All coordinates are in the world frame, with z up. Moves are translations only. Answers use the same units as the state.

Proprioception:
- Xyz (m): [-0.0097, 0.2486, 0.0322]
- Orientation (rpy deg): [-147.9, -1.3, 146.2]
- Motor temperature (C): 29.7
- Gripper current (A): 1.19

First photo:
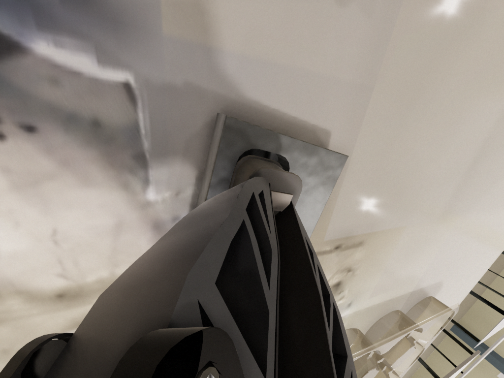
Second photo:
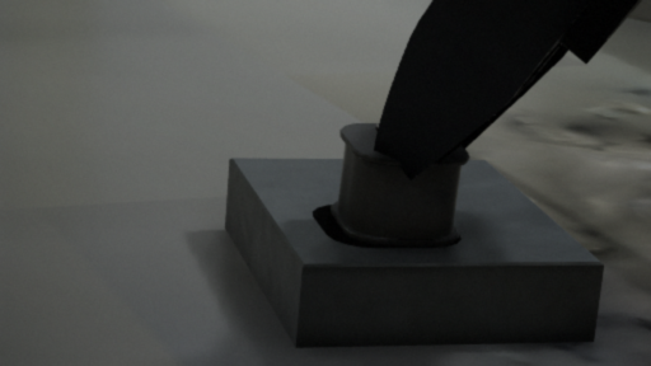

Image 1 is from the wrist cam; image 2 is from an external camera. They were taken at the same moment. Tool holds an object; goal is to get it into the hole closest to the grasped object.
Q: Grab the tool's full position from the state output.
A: [-0.0097, 0.2486, 0.0322]
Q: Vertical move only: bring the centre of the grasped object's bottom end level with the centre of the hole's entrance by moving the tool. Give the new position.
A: [-0.0097, 0.2486, 0.0310]
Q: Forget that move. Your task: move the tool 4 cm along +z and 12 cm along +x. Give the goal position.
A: [0.1103, 0.2486, 0.0722]
